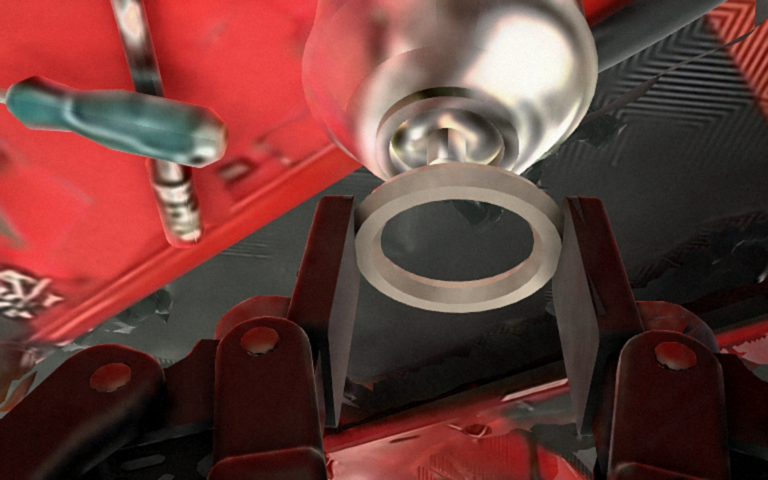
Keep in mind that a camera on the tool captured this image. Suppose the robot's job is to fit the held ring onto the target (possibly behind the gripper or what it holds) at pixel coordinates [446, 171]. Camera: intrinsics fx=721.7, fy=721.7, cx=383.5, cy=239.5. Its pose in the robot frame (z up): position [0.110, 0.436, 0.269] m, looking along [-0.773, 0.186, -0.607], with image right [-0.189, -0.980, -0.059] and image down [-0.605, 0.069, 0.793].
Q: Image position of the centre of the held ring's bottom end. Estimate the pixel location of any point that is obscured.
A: (456, 233)

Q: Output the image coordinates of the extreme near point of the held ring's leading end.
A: (457, 158)

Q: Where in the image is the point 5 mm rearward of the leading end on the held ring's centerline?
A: (456, 254)

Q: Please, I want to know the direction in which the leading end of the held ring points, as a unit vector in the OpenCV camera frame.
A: [0.06, -0.78, 0.62]

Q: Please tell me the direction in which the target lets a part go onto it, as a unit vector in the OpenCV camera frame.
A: [0.06, -0.79, 0.61]

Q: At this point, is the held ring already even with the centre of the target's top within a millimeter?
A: No

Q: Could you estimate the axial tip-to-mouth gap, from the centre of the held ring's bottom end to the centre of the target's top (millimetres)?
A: 16.4 mm

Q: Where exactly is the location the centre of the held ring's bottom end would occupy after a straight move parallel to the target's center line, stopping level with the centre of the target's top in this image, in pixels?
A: (456, 169)

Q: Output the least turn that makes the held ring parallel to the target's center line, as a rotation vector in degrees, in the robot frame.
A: [0, -1, 0]

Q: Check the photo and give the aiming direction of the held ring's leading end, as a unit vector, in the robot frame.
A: [-0.02, 0.00, -1.00]

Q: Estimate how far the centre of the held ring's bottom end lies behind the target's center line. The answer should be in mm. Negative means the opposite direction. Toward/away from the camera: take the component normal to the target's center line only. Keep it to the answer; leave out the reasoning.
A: -0.4

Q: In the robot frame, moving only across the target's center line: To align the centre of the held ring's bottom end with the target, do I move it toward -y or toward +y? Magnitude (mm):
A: +y, 2.1 mm

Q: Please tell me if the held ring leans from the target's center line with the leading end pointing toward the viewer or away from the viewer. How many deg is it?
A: Away, 1°

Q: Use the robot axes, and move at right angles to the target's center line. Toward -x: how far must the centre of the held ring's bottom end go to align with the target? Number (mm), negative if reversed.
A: +0.1
